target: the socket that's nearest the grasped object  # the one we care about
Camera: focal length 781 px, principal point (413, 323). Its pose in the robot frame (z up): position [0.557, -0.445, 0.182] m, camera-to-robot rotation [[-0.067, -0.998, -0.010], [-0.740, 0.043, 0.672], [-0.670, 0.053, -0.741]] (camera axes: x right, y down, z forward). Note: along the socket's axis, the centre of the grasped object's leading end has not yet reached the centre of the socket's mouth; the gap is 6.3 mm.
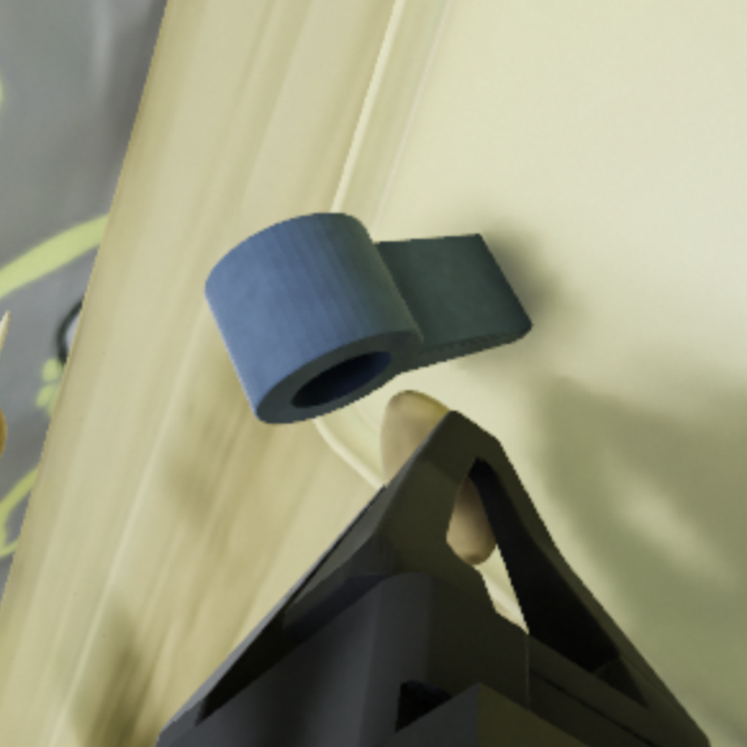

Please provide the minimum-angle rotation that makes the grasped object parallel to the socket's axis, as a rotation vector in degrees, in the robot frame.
[-1, 1, 1]
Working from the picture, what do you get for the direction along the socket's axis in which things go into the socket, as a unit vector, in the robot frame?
[0.86, 0.51, 0.00]
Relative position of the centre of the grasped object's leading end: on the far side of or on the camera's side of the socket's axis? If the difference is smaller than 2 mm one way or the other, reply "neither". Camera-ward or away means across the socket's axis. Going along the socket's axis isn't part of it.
Far side
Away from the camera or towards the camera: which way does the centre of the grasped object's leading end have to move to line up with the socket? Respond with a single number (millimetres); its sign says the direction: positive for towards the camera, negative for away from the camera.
8.0
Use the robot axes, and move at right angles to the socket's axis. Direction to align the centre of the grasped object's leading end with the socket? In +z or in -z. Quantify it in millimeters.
12.9 mm +z
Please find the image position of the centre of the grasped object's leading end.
(398, 393)
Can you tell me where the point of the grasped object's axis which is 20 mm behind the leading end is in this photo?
(436, 470)
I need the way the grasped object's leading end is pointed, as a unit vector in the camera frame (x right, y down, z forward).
[-0.44, -0.85, 0.31]
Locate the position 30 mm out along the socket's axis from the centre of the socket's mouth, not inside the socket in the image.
(398, 501)
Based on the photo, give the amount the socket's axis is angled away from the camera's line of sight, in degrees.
71.8
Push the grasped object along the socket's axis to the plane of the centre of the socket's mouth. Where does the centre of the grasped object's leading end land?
(386, 370)
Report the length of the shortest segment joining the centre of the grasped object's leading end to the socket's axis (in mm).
13.1
